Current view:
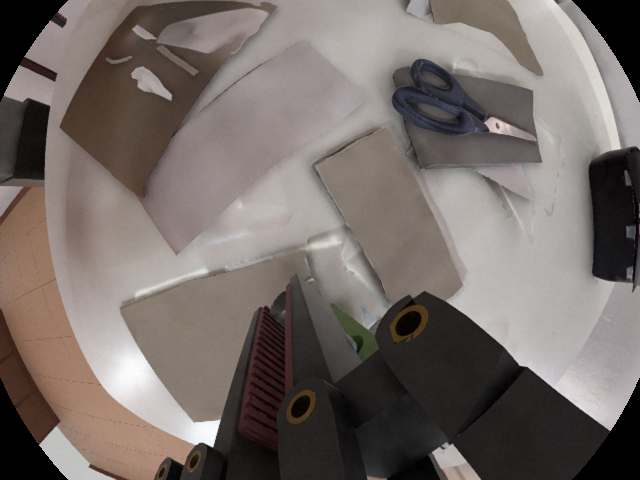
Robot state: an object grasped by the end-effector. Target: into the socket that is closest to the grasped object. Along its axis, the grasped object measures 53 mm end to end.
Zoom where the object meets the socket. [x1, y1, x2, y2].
[300, 310, 400, 410]
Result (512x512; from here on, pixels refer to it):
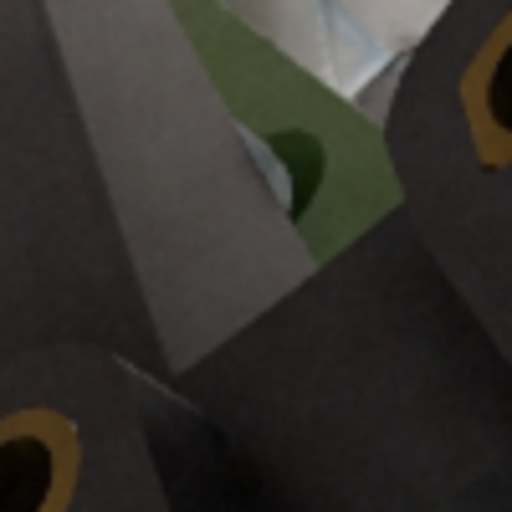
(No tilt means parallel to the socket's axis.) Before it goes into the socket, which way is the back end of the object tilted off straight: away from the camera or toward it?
The back end is tilted 15° toward the camera.
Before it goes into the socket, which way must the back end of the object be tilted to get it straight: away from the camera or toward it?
The back end must be tilted 15° away from the camera.
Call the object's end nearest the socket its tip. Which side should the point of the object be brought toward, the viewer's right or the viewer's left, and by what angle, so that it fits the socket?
The viewer's left, 8°
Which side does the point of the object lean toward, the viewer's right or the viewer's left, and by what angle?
The viewer's right, 8°
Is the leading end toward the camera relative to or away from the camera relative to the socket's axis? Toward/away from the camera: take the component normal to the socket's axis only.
Toward
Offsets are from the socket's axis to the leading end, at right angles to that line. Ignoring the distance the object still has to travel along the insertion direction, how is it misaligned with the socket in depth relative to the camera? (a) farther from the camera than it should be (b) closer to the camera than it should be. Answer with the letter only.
b
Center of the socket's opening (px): (246, 200)
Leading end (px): (241, 212)
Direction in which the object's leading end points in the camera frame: [0.62, 0.66, 0.42]
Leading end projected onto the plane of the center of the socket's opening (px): (252, 223)
